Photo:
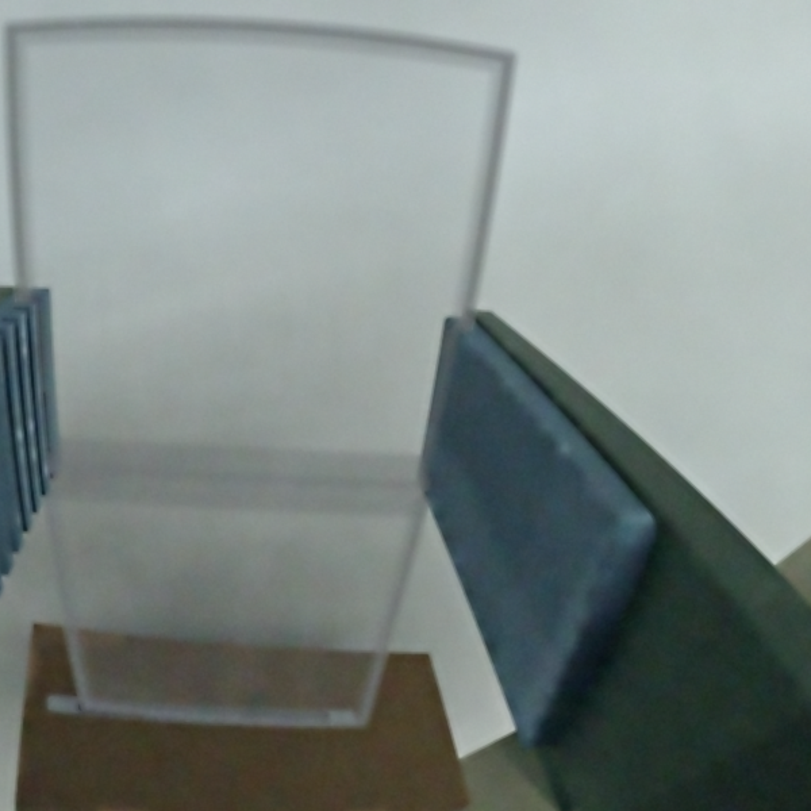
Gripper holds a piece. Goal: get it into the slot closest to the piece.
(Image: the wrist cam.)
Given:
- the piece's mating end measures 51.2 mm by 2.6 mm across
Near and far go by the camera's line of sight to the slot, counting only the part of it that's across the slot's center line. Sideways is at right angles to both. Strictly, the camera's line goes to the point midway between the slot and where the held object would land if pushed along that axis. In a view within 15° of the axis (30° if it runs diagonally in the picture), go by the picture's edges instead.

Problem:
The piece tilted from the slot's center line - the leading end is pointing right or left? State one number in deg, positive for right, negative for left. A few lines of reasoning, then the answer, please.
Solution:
Leading end at (223, 720)
50 mm back along its center line: (234, 501)
If it were straight, that would be at (322, 544)
The difference has a component of 99.0 px left
At about 7.94 px/mm, that's 99.0 / 7.94 = 12.5 mm
Its rear end leans asin(12.5 / 50) = 14° that way, so its leading end points right
Answer: +14
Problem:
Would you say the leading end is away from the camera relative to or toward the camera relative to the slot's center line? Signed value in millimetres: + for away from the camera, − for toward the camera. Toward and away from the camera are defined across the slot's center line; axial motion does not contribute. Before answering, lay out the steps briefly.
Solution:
Leading end at (223, 720), slot at (208, 715)
Gap along the axis ≈ 13.3 mm
Pushed straight in, it lands at (207, 749)
Its miss has a component of 31.2 px toward the camera
Scale that way ≈ 4.38 px/mm
Offset = 31.2 / 4.38 = 7.1 mm
Answer: -7.1
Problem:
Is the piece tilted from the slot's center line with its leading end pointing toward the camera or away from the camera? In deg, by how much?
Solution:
Toward, 2°
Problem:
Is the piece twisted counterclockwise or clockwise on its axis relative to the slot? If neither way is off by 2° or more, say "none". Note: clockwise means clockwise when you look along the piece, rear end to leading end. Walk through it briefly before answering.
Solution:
Across its leading end, its midline runs from (85, 709) to (363, 725)
Matched to the slot, that would run from (82, 724) to (360, 710)
So it's rolled about 8° clockwise
Answer: Clockwise
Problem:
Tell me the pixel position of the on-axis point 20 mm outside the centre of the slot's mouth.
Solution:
(234, 666)
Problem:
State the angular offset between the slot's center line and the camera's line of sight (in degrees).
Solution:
29°
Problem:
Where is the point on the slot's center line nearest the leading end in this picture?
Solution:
(225, 684)
